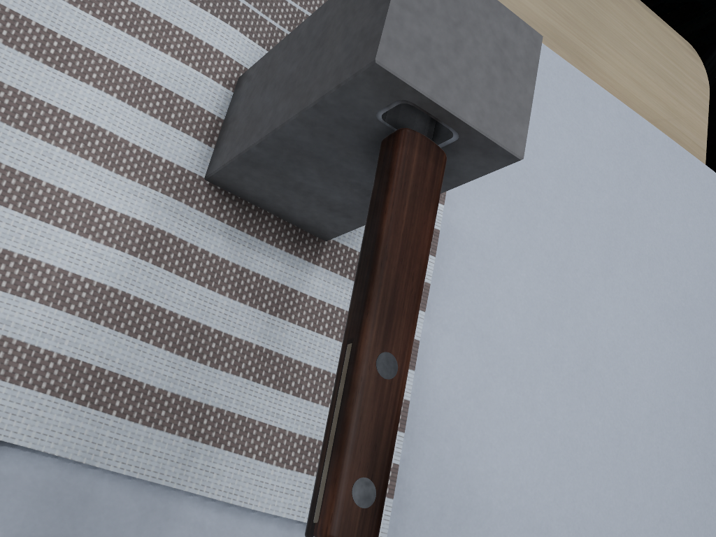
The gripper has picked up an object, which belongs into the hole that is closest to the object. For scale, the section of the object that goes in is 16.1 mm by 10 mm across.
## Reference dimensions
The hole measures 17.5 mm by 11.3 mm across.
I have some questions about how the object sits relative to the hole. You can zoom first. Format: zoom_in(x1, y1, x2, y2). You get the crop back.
zoom_in(270, 70, 580, 380)
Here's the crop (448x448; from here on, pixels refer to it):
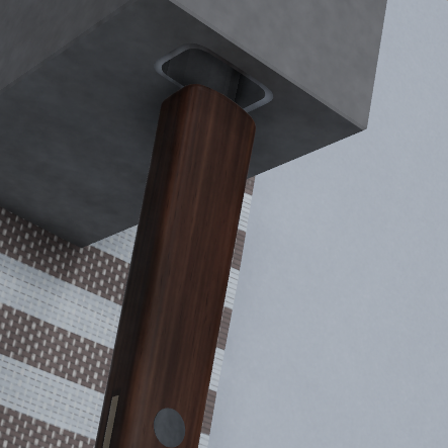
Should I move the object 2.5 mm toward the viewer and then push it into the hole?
Not yet. Tilt the object's rear end 3.9° away from the viewer, pivoting on its leading end. Then make that move, and slide it straight in.
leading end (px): [210, 105]
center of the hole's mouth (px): [213, 81]
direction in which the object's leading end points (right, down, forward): [0.19, -0.88, 0.45]
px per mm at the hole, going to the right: 5.8
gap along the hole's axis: 3.3 mm
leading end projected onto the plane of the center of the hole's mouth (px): [214, 89]
